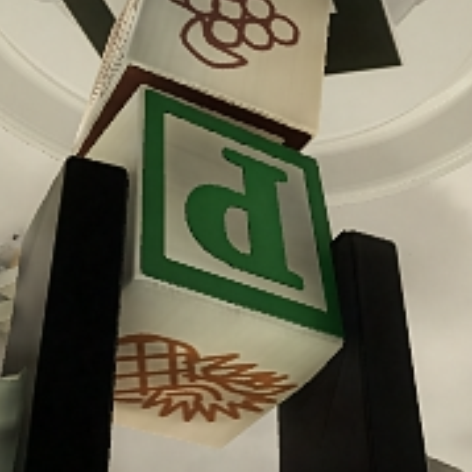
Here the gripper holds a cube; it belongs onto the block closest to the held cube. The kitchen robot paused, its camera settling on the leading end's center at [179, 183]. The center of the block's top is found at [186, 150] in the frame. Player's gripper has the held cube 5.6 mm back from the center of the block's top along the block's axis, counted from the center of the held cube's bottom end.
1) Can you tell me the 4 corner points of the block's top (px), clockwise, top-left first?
[124, 59], [321, 136], [235, 224], [65, 163]
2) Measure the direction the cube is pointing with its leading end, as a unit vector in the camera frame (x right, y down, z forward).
[-0.07, -0.63, 0.77]
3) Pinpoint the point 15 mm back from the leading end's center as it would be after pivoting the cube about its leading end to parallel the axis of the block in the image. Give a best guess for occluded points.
[158, 278]
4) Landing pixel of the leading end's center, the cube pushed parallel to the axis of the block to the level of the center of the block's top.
[186, 152]
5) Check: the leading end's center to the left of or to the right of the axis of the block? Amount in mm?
0 mm
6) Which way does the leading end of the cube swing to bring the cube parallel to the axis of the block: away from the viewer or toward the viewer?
Toward
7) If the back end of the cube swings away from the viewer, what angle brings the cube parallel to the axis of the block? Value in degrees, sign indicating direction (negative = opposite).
+10
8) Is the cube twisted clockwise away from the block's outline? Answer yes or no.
Yes
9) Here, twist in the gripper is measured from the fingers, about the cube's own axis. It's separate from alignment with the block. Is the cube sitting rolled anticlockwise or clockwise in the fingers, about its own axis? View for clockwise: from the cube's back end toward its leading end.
Clockwise
